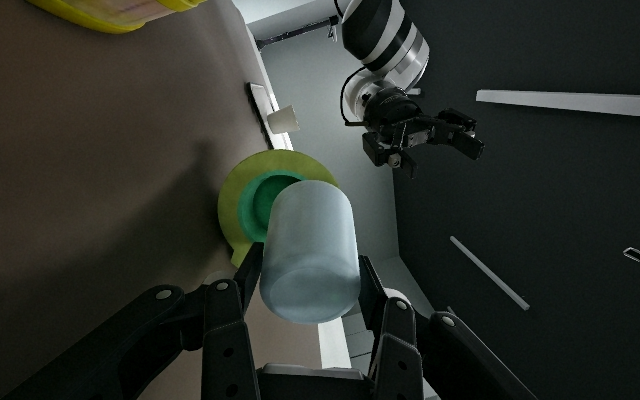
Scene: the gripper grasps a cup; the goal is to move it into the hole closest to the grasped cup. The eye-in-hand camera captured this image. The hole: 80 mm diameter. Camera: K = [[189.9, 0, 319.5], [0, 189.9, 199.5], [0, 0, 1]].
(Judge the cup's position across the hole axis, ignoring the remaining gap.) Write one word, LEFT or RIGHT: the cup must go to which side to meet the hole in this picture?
LEFT
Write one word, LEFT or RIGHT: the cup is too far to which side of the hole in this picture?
RIGHT
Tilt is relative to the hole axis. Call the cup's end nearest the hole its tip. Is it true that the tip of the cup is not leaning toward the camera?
No
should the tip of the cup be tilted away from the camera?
yes
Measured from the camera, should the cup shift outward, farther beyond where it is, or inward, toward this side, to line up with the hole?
Outward
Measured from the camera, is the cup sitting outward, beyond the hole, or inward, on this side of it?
Inward
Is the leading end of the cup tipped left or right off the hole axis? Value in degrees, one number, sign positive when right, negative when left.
-5
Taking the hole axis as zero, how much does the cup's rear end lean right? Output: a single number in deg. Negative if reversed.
5
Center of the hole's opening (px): x=281, y=214
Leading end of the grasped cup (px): x=311, y=217
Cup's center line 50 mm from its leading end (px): x=311, y=255
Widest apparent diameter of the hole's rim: 80 px
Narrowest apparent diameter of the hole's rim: 75 px
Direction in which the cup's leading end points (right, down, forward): [-0.03, -0.44, 0.90]
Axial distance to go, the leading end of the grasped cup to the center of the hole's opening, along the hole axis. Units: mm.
Hard to tell at this size: roughly 10 to 31 mm. A closer look would help.
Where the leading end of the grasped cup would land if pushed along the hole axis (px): x=312, y=213
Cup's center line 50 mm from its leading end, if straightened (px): x=310, y=239
